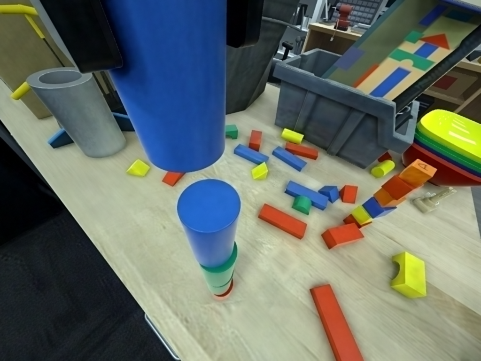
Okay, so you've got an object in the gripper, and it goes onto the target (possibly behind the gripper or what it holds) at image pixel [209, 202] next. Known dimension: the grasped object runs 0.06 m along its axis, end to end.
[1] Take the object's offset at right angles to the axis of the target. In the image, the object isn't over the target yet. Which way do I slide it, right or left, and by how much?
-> Right, 6.2 mm

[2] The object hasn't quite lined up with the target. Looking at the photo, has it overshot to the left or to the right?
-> It has overshot to the left.

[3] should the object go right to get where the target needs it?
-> yes

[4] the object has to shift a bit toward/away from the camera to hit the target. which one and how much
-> toward, 11.7 mm

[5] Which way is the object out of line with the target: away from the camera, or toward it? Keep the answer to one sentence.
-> It is out of line away from the camera.

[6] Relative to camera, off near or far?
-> Far
